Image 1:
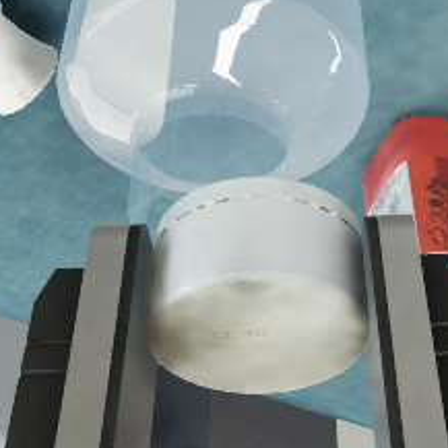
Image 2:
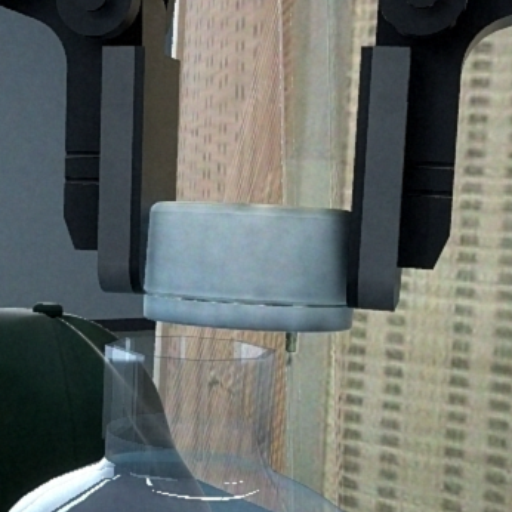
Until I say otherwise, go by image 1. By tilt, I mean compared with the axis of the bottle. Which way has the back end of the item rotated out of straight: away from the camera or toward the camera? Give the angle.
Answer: Toward the camera, 3°
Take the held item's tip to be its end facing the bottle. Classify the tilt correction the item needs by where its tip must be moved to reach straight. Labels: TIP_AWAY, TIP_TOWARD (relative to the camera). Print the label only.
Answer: TIP_TOWARD
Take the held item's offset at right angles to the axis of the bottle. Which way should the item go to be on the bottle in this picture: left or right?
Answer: left
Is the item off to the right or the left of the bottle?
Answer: It's off to the right.
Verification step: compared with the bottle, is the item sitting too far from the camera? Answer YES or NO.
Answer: NO
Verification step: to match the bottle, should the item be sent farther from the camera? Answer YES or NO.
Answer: YES
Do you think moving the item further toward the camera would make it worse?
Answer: Yes
